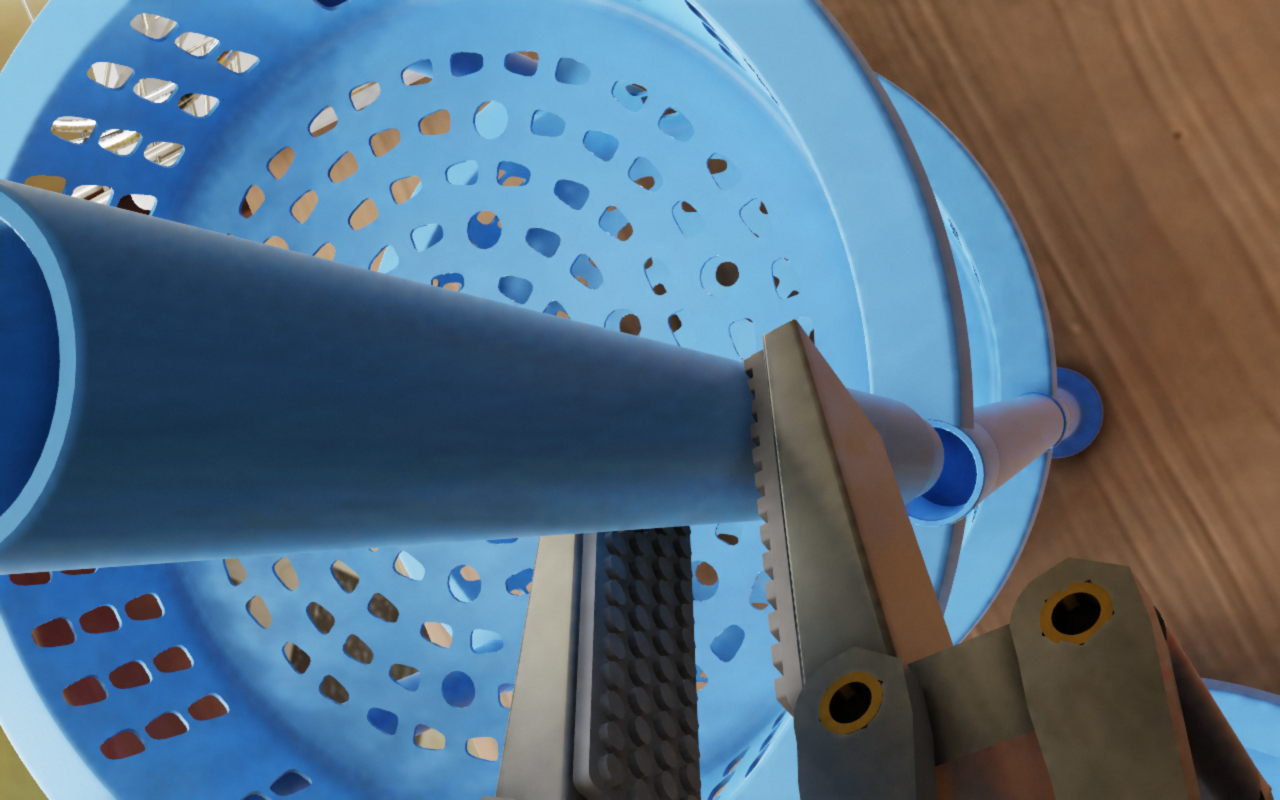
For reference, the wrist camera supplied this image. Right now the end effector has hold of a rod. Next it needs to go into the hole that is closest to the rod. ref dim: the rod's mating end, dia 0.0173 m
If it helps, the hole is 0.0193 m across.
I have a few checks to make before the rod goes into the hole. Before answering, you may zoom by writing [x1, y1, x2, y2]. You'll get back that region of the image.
[780, 320, 1040, 580]
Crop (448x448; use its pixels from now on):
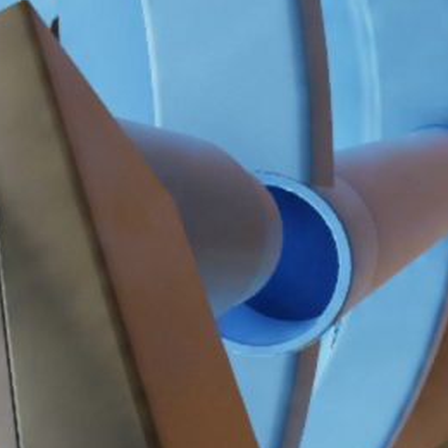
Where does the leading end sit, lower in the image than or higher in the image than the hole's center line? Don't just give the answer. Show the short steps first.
Leading end at (208, 235), hole at (257, 264)
Gap along the axis ≈ 18.4 mm
Pushed straight in, it lands at (236, 224)
Its miss has a component of 38.7 px toward the top of the picture
Scale that way ≈ 8.24 px/mm
Offset = 38.7 / 8.24 = 4.7 mm
=> higher
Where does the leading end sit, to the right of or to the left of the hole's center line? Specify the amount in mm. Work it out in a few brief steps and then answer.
Leading end at (208, 235), hole at (257, 264)
Gap along the axis ≈ 18.4 mm
Pushed straight in, it lands at (236, 224)
Its miss has a component of 20.4 px to the left
Scale that way ≈ 8.31 px/mm
Offset = 20.4 / 8.31 = 2.5 mm
=> left, 2.5 mm
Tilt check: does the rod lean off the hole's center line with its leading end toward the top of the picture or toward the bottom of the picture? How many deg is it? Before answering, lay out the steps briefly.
Leading end at (208, 235)
10 mm back along its center line: (187, 233)
If it were straight, that would be at (192, 241)
The difference has a component of 7.9 px toward the top of the picture
At about 9.06 px/mm, that's 7.9 / 9.06 = 0.9 mm
Its tail end leans asin(0.9 / 10) = 5° that way, so its leading end points toward the bottom of the picture
=> down, 5 degrees
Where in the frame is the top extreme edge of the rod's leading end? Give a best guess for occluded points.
(210, 159)
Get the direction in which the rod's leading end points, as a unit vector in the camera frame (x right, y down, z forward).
[0.41, 0.06, 0.91]
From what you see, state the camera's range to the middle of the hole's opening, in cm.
29.3 cm
